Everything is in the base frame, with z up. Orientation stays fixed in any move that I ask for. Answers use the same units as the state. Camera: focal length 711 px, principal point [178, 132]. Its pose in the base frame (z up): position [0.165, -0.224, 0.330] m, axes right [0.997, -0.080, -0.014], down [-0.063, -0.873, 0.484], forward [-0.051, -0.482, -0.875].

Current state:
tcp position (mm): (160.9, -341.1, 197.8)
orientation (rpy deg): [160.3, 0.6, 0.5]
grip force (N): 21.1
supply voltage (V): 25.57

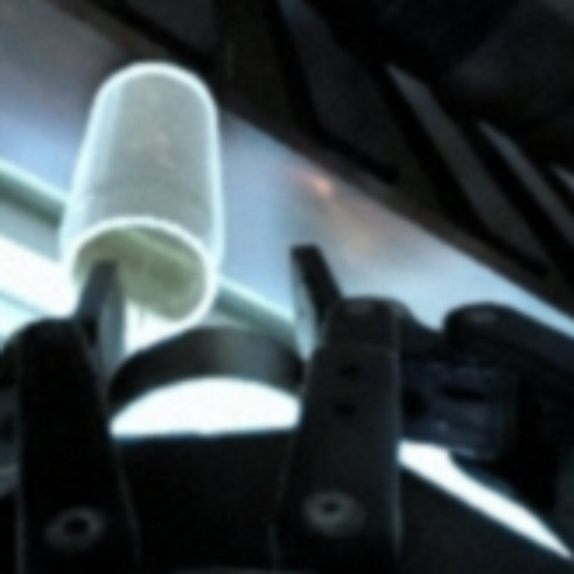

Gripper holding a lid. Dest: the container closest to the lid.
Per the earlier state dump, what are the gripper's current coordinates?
(160.9, -341.1, 197.8)
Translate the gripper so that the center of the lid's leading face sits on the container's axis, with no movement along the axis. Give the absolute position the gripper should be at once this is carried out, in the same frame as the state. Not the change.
(143.9, -336.6, 197.8)
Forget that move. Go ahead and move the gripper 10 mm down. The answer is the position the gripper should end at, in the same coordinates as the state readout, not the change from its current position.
(160.9, -341.1, 187.8)
